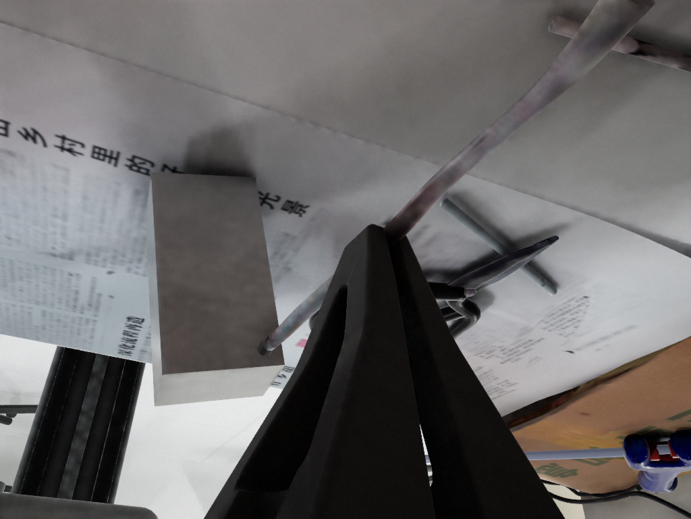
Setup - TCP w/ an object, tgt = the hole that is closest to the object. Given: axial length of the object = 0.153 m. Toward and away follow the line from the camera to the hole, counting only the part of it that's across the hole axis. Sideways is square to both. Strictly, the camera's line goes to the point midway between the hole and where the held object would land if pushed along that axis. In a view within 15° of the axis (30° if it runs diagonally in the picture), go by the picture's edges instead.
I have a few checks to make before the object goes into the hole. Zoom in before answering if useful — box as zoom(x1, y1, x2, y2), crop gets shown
zoom(210, 280, 310, 380)
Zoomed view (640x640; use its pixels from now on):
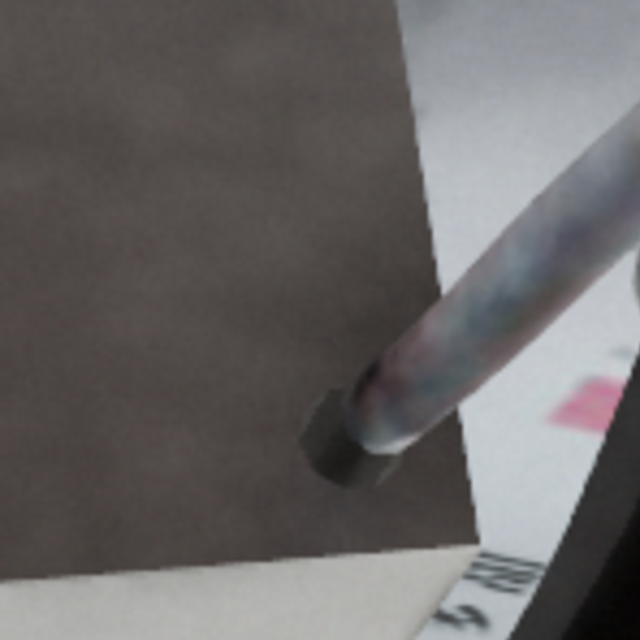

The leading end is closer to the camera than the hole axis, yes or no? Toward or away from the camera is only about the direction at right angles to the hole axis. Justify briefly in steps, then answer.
Leading end at [380, 413], hole at [352, 437]
Gap along the axis ≈ 6.0 mm
Pushed straight in, it lands at [355, 454]
Its miss has a component of 12.8 px closer to the camera
Scale that way ≈ 16.76 px/mm
Offset = 12.8 / 16.76 = 0.8 mm
So: yes

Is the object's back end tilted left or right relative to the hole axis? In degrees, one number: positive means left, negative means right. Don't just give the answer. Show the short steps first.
Leading end at [380, 413]
30 mm back along its center line: [594, 210]
If it were straight, that would be at [527, 175]
The difference has a component of 75.5 px right
At about 21.09 px/mm, that's 75.5 / 21.09 = 3.6 mm
Its back end leans asin(3.6 / 30) = 7° that way, so its leading end points left
So: -7

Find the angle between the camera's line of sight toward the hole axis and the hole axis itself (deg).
25 degrees

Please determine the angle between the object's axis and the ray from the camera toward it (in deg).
27 degrees

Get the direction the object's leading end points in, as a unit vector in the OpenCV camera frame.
[-0.44, 0.43, 0.79]

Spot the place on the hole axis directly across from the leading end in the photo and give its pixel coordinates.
[378, 396]
